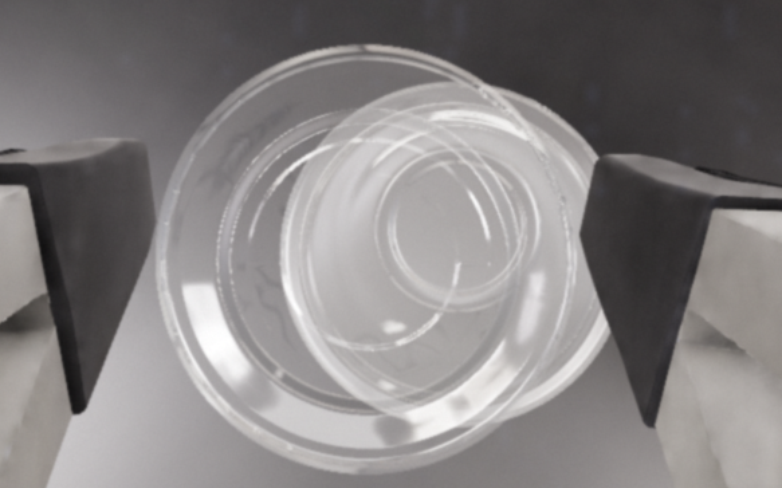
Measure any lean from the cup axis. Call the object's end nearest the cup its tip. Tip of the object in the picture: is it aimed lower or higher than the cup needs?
lower
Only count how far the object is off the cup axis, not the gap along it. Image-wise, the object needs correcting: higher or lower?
Lower
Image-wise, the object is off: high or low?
High
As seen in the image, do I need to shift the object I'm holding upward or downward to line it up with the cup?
downward
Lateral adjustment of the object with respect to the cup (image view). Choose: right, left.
Right
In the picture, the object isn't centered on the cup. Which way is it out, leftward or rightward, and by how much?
Leftward, 9 mm
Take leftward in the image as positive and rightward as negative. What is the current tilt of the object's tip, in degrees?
7°
